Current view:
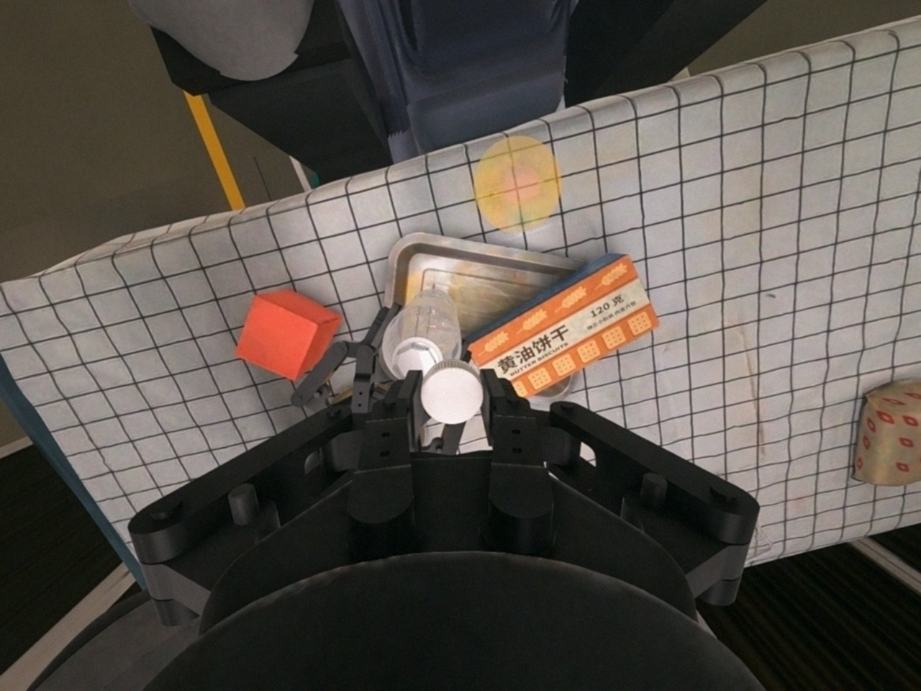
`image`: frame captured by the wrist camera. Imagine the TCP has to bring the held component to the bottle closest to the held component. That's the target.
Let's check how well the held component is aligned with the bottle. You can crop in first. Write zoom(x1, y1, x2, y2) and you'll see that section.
zoom(340, 320, 530, 510)
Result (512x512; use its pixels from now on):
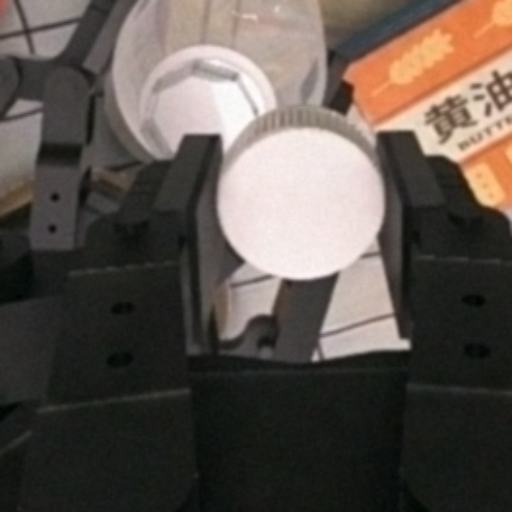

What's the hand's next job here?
Move the held component 21.3 mm left. Then push it straight on.
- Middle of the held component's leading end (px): (300, 178)
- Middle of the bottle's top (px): (198, 127)
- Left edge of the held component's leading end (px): (222, 167)
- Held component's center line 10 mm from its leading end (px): (301, 200)
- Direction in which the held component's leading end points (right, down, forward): [-0.03, -0.26, 0.96]
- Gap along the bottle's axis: 21.3 mm
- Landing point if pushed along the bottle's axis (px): (299, 139)
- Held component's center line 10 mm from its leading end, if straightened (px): (301, 200)
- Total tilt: 0.1 degrees
